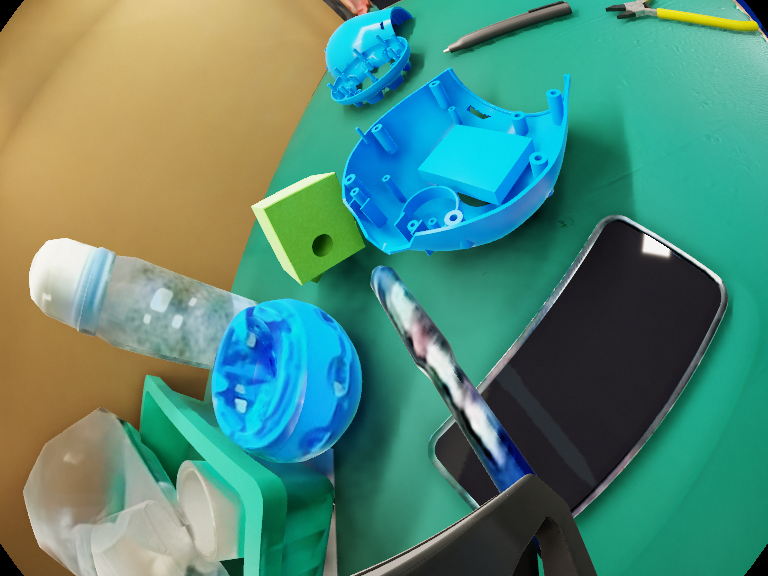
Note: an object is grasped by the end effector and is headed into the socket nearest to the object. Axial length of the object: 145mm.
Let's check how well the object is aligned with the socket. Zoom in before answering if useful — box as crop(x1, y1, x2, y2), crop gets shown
crop(230, 180, 450, 400)
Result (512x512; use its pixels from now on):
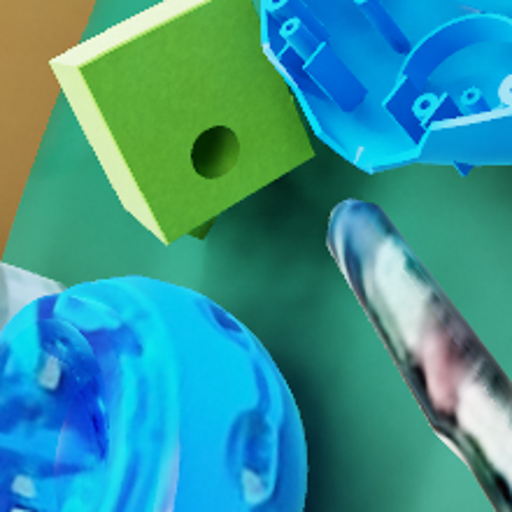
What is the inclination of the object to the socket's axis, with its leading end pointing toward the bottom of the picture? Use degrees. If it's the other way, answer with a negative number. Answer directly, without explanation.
-21
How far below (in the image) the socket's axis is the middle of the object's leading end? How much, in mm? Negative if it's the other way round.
+1
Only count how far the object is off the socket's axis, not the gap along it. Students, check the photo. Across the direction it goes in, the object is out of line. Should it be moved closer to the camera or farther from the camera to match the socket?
Farther
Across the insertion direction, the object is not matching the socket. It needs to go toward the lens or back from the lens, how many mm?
Back from the lens, 2 mm.
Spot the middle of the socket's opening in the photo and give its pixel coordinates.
[215, 152]
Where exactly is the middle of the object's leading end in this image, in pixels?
[344, 211]
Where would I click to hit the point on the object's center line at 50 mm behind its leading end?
[472, 404]
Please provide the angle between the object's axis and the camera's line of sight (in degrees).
41°
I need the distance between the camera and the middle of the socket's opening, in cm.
20.6 cm
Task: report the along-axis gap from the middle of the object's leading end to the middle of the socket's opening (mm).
74 mm
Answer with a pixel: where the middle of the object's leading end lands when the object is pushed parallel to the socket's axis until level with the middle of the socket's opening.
[206, 152]
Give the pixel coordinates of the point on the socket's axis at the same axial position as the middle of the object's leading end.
[355, 211]
